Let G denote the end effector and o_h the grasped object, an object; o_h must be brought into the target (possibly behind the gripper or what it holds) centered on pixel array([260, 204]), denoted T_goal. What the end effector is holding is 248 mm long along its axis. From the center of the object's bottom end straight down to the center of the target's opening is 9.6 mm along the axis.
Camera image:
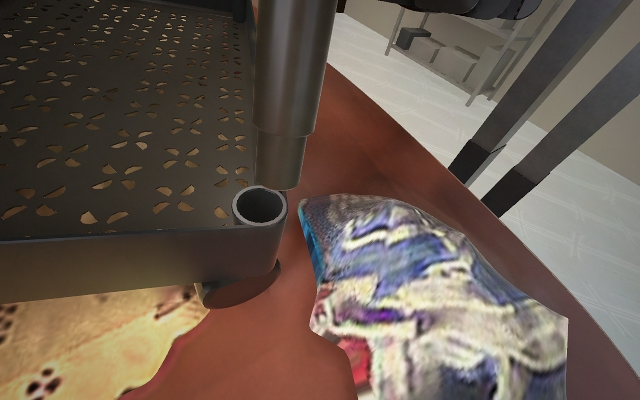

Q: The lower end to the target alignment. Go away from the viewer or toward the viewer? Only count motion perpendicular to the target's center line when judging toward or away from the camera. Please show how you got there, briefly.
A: Lower end at (277, 179), target at (260, 204)
Gap along the axis ≈ 9.6 mm
Pushed straight in, it lands at (274, 200)
Its miss has a component of 5.7 px away from the viewer
Scale that way ≈ 2.31 px/mm
Offset = 5.7 / 2.31 = 2.5 mm
Answer: Toward
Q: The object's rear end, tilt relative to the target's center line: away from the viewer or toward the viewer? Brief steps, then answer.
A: If it were straight, the object would be seen about 46° from end-on
It's seen about 60° from end-on
Its rear end leans 60 - 46 = 14° away from the viewer, so its lower end points toward the viewer
Answer: Away
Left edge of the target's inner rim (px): (237, 202)
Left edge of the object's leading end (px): (254, 177)
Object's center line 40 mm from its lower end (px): (295, 26)
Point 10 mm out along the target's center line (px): (261, 182)
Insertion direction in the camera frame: [-0.21, 0.66, 0.73]
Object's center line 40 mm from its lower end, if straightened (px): (295, 35)
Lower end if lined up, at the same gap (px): (261, 184)
